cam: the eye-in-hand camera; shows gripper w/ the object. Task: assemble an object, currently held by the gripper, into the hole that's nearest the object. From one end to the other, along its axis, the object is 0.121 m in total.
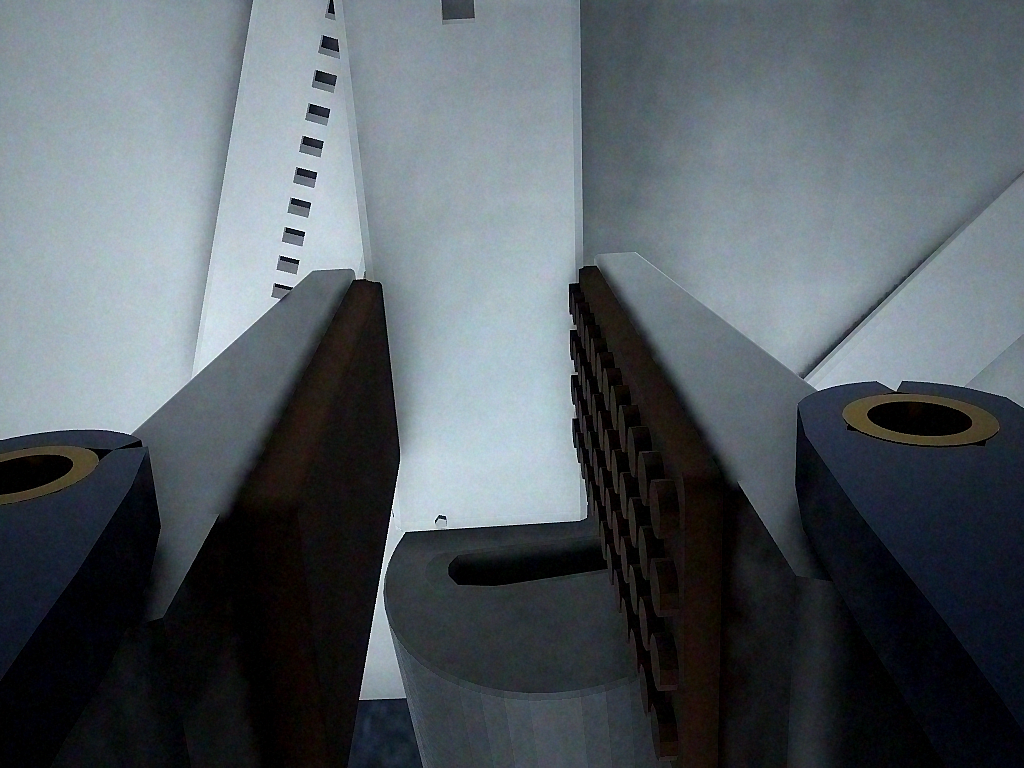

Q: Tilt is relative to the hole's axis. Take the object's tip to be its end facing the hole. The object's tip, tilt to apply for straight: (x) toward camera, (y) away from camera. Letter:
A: y
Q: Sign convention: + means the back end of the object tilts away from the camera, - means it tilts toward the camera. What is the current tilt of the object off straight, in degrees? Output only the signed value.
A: +4
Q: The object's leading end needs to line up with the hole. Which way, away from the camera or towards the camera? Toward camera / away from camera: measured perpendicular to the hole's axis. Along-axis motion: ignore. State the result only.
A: Towards
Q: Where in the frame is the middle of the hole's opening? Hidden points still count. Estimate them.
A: [550, 561]
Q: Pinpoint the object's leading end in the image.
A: [491, 522]
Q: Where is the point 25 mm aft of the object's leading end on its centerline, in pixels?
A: [478, 320]
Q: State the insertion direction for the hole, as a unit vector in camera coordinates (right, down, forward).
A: [0.11, 0.85, 0.52]
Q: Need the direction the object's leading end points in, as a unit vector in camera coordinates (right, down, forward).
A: [0.04, 0.89, 0.45]
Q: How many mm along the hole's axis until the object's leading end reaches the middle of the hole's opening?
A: 2 mm
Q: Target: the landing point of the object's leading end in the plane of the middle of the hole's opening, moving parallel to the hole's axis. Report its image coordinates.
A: [493, 537]
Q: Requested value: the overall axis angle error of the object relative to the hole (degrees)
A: 6
